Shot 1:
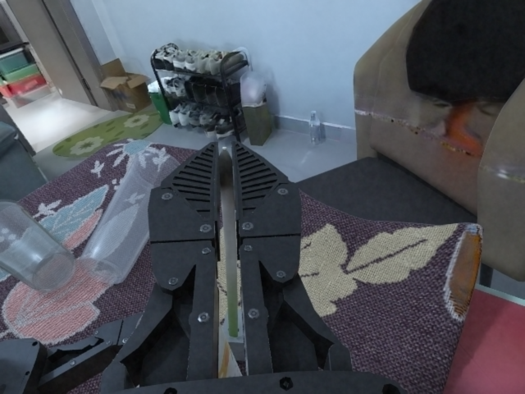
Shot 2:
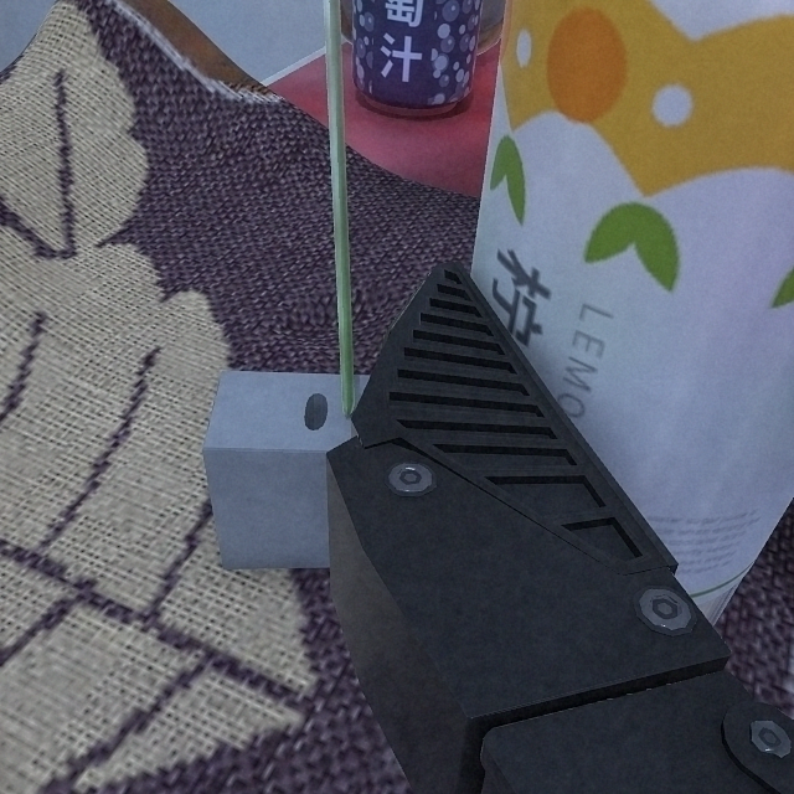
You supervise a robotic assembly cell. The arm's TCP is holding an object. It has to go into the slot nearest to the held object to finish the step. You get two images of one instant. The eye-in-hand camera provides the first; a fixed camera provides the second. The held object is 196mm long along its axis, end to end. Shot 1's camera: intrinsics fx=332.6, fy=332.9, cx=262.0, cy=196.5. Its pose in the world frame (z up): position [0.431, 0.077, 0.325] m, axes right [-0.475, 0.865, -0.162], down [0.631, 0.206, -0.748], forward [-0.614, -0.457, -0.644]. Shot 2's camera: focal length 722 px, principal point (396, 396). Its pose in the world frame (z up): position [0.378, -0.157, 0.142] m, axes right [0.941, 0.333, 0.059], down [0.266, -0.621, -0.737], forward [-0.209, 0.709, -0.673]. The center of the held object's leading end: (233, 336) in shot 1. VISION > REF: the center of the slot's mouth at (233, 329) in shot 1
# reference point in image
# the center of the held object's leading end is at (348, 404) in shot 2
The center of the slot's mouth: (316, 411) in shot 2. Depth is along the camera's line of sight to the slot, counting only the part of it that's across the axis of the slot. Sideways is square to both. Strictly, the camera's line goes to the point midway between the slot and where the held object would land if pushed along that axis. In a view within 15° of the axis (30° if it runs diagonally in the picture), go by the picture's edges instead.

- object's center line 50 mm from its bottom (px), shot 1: (231, 305)
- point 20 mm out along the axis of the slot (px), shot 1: (228, 318)
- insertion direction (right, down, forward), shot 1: [0.16, 0.75, 0.64]
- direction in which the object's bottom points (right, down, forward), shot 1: [-0.03, 0.77, 0.63]
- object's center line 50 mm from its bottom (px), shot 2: (338, 151)
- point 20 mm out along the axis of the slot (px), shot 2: (314, 332)
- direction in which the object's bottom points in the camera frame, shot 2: [0.00, 0.85, 0.52]
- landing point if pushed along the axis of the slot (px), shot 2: (348, 407)
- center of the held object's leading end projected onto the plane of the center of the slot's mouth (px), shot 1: (233, 336)

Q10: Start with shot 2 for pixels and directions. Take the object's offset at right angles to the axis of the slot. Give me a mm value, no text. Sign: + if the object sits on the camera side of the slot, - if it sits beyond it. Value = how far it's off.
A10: -1.1

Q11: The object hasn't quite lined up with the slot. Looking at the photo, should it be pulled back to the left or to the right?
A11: It should be pulled back to the left.

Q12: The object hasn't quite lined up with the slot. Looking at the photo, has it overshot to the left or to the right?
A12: It has overshot to the right.

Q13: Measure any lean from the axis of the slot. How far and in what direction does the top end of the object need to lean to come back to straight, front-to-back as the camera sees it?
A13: 11° toward the camera

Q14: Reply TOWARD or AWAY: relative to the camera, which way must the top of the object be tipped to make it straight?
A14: TOWARD
